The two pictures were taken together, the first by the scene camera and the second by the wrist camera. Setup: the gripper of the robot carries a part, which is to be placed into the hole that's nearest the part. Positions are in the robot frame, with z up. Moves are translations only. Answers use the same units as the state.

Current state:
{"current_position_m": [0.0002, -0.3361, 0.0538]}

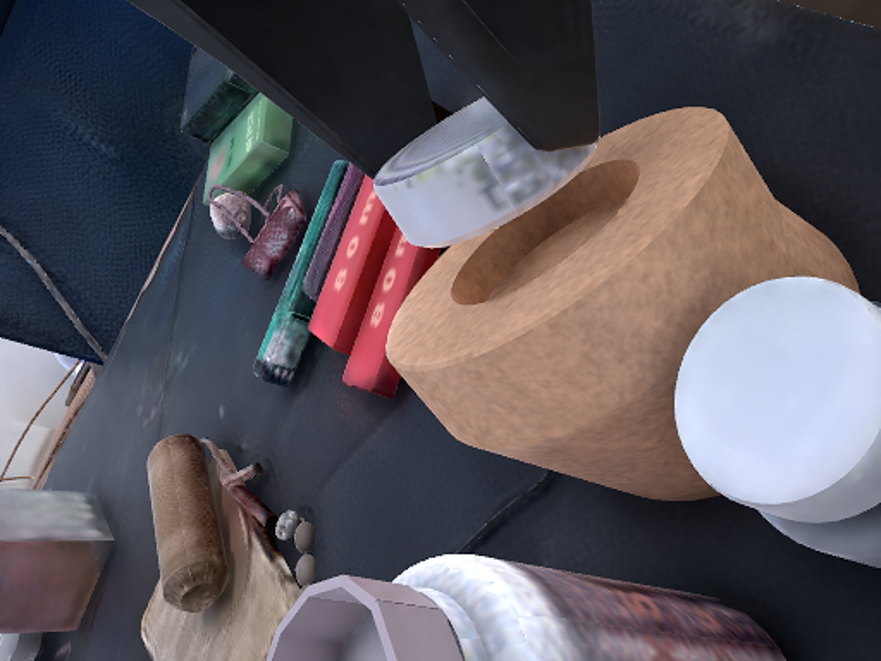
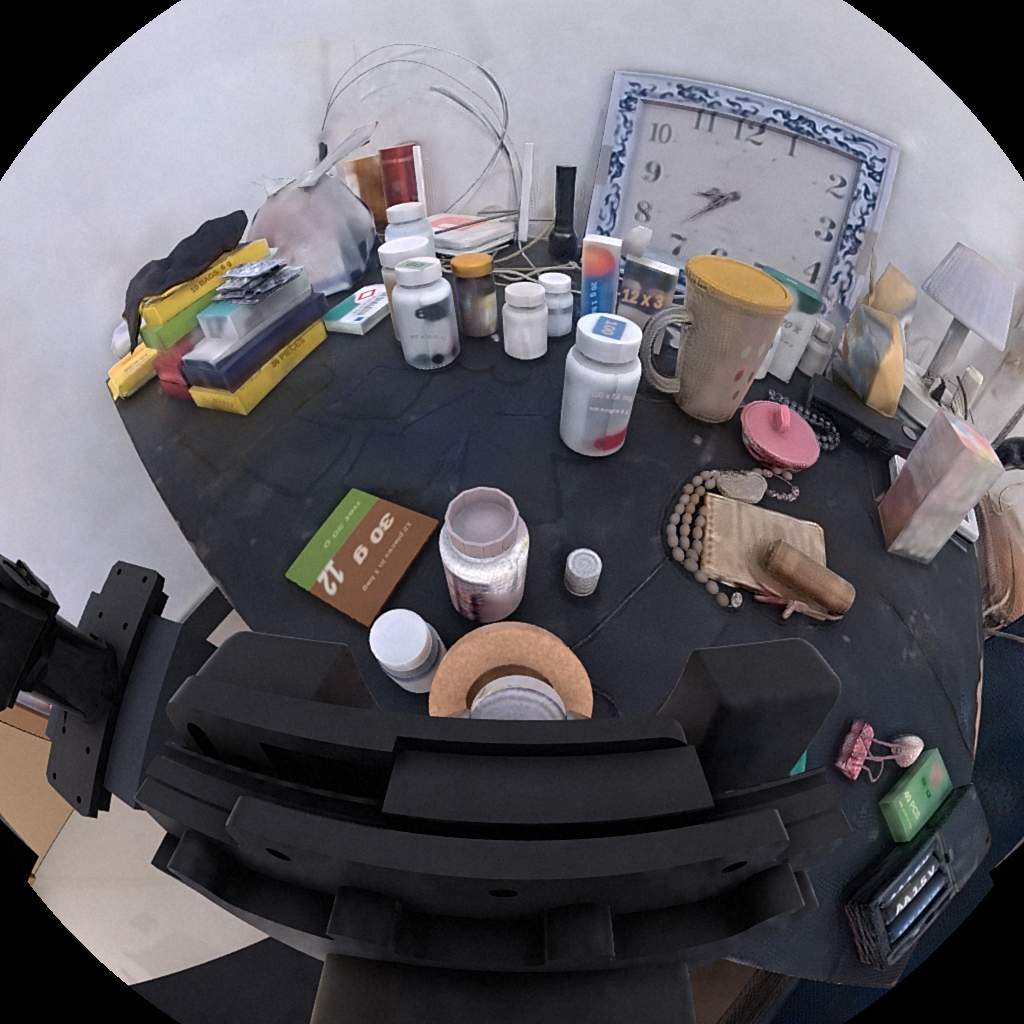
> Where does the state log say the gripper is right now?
[0.0002, -0.3361, 0.0538]
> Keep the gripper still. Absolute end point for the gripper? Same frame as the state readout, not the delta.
[0.0002, -0.3361, 0.0538]
